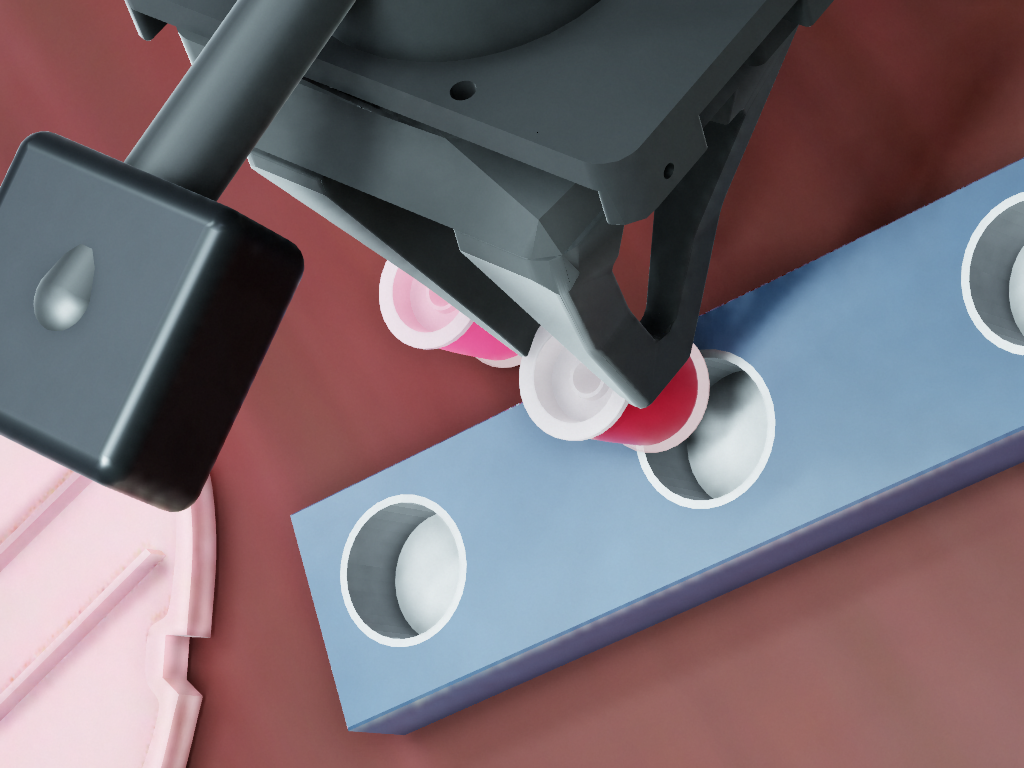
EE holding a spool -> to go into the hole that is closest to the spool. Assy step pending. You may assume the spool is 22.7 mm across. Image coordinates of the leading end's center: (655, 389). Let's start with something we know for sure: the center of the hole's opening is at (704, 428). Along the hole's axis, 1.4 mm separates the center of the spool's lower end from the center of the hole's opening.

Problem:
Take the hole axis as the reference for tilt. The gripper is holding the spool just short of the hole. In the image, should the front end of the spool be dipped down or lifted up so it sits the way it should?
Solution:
down
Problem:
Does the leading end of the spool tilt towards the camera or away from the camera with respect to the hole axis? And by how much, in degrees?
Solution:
0°
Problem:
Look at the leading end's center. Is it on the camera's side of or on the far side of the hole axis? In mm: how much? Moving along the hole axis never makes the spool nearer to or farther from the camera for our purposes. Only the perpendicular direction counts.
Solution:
far side, 10.9 mm
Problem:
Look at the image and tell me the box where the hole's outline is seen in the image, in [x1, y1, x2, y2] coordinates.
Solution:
[642, 357, 767, 500]
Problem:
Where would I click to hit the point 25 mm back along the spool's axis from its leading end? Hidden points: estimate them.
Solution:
(582, 376)
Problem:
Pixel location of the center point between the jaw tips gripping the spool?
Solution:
(608, 359)
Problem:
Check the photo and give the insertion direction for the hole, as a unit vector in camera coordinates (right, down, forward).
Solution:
[0.54, 0.13, 0.83]
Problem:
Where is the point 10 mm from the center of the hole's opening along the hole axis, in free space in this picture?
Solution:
(676, 422)
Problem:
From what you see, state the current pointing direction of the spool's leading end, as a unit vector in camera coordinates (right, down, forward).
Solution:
[0.54, 0.09, 0.84]
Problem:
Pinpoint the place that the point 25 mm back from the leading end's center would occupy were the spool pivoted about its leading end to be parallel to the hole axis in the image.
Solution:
(582, 371)
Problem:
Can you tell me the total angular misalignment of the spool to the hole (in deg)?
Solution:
2°
